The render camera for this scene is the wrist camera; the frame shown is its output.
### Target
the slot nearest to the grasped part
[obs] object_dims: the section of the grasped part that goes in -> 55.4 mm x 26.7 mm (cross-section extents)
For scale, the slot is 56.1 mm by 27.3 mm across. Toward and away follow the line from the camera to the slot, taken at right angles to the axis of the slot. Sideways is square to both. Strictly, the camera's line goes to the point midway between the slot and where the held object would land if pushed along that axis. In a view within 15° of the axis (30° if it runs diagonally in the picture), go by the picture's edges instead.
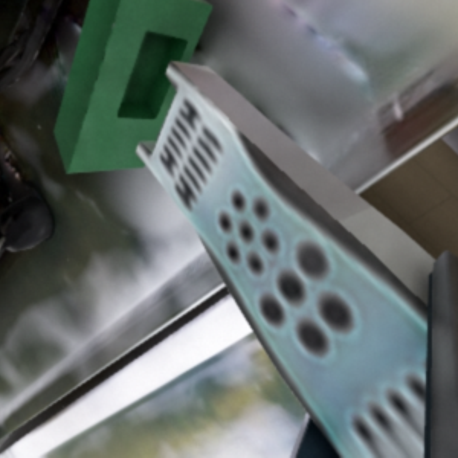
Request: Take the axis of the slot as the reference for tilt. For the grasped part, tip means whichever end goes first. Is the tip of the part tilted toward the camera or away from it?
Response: toward

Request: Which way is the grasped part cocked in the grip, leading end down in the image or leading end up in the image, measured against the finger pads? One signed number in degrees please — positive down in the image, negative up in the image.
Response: -2

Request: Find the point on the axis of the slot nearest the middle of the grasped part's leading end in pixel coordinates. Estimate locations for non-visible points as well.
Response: (171, 106)

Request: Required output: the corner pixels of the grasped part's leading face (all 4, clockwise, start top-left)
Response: (169, 60), (208, 65), (171, 149), (132, 153)

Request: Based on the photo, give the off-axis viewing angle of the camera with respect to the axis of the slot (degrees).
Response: 40°

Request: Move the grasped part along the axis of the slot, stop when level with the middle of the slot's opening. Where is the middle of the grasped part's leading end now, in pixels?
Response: (150, 82)

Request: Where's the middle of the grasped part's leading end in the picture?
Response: (170, 109)

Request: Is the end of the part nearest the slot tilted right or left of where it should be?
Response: left

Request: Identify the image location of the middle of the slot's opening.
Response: (151, 79)

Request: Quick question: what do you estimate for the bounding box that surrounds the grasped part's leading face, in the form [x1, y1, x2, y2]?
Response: [132, 60, 208, 153]

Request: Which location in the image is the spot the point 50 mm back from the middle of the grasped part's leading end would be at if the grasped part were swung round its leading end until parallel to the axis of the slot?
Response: (220, 179)

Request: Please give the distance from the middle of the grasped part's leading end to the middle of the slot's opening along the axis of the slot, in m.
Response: 0.0269 m
